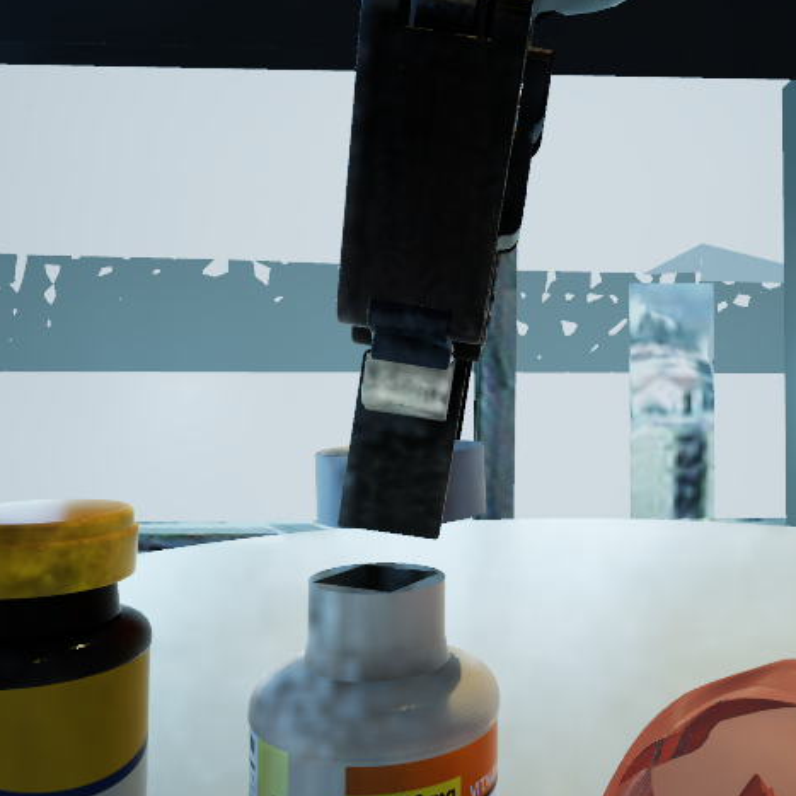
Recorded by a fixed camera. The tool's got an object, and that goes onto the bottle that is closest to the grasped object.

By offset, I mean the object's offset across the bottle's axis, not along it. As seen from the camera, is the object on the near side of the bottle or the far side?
far

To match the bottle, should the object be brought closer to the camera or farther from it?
Closer

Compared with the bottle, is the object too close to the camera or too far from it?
Too far

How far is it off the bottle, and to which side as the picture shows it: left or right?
5.7 mm to the right

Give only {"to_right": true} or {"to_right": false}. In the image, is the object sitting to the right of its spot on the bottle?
{"to_right": true}

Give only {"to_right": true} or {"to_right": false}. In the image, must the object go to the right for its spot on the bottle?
{"to_right": false}

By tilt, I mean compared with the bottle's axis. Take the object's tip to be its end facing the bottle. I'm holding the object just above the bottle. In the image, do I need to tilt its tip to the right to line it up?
No
